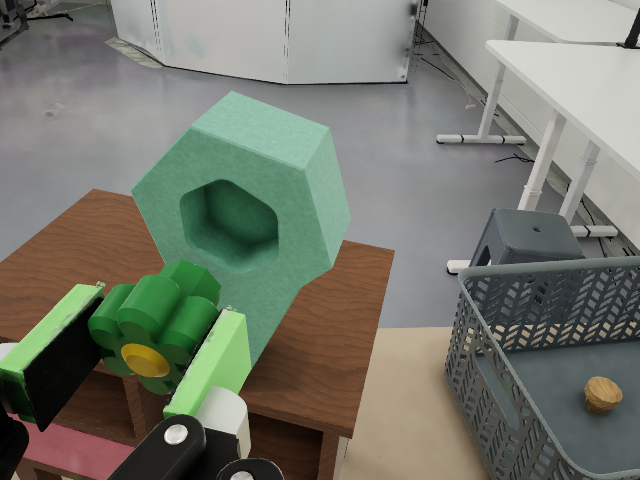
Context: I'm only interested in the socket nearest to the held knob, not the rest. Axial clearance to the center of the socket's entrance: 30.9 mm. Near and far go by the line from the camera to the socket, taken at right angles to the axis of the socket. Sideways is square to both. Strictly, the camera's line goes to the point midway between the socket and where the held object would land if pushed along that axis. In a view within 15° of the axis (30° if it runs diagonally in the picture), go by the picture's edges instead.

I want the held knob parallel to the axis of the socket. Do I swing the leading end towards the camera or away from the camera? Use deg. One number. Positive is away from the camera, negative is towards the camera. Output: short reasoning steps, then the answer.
Leading end at (192, 283)
30 mm back along its center line: (148, 355)
If it were straight, that would be at (146, 348)
The difference has a component of 5.0 px away from the camera
At about 2.04 px/mm, that's 5.0 / 2.04 = 2.5 mm
Its back end leans asin(2.5 / 30) = 5° that way, so its leading end points towards the camera
Answer: 5

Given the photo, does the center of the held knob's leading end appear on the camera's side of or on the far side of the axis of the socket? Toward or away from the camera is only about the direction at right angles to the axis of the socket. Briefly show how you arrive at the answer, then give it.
Leading end at (192, 283), socket at (229, 229)
Gap along the axis ≈ 30.9 mm
Pushed straight in, it lands at (228, 233)
Its miss has a component of 3.6 px away from the camera
Scale that way ≈ 1.98 px/mm
Offset = 3.6 / 1.98 = 1.8 mm
Answer: far side

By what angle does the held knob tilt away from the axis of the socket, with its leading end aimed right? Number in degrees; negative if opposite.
-3
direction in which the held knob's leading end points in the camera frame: [0.24, -0.63, 0.74]
